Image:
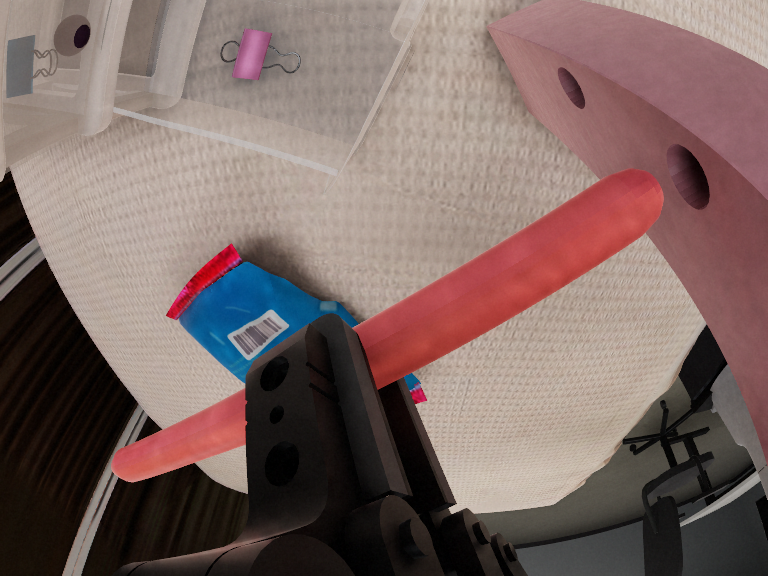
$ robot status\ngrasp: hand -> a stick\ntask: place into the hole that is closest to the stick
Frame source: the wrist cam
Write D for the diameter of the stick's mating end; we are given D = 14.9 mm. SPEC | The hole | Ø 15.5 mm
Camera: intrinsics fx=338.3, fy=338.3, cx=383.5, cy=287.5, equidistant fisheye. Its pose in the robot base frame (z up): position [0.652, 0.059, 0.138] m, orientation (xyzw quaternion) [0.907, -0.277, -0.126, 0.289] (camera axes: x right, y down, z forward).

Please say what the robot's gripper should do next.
Swing the stick's tail end 3.3° up in the image and 11.0° away from the camera, pivoting on its leading end. Move the stick 1.7 mm down in the image and 2.5 mm towards the camera. Then push it straight in.
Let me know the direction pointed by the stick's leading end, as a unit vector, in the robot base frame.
[0.98, -0.07, -0.19]
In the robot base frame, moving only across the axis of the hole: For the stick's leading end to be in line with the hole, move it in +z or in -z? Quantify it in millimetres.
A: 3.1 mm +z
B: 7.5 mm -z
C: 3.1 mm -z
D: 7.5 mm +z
A
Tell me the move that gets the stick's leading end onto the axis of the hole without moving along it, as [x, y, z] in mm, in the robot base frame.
[0.0, 0.1, 3.1]
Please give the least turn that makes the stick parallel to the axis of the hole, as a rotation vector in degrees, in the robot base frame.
[0, -11, 4]
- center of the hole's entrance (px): (687, 177)
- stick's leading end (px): (649, 189)
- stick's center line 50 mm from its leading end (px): (462, 302)
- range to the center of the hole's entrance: 8.5 cm
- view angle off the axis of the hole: 58.7°
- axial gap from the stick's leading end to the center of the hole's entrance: 9.6 mm
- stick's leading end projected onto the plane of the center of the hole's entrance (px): (679, 172)
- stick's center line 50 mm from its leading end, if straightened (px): (460, 287)
